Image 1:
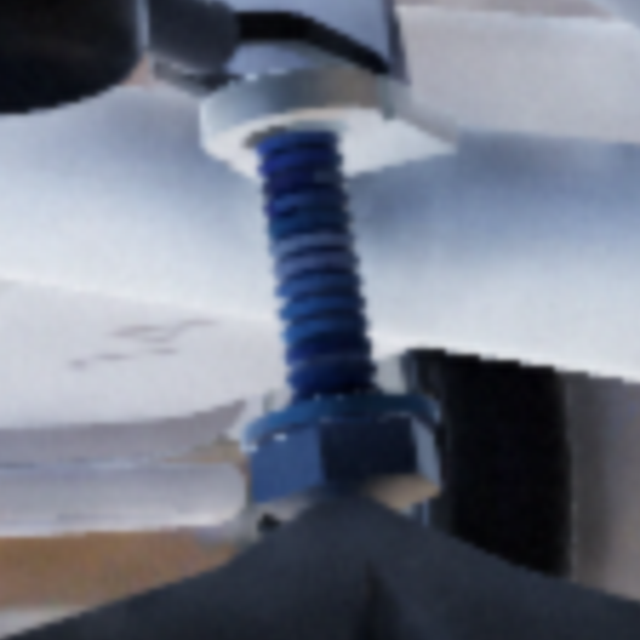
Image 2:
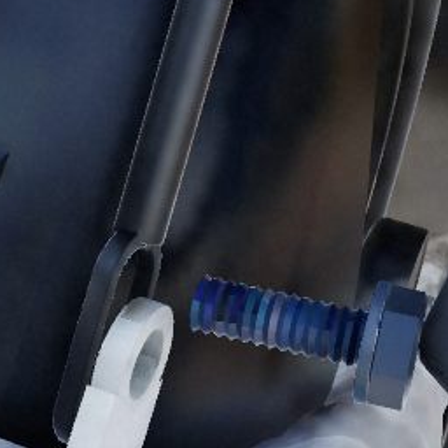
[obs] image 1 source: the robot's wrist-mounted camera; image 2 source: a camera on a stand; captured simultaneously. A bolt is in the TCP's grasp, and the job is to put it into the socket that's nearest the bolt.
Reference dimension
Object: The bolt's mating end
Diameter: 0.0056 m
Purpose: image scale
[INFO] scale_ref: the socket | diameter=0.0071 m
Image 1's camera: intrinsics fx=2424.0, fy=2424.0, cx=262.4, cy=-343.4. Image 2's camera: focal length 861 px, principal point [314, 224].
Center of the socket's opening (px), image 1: [295, 135]
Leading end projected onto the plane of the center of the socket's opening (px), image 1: [290, 104]
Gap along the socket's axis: 3 mm
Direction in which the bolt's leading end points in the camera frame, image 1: [-0.14, -0.85, 0.51]
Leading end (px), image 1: [297, 146]
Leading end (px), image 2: [200, 302]
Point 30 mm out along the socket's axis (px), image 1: [369, 614]
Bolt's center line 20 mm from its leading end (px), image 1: [345, 470]
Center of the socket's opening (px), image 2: [147, 364]
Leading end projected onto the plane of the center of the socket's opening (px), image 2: [175, 294]

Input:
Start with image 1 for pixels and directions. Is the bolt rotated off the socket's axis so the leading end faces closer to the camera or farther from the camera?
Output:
Farther

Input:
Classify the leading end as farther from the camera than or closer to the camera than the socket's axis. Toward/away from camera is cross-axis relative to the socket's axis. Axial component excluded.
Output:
Closer

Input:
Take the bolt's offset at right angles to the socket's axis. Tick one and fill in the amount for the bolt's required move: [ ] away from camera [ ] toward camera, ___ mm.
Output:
Away from camera, 7 mm

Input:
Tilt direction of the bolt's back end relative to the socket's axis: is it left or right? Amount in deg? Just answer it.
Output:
0°
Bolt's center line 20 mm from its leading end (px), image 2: [396, 347]
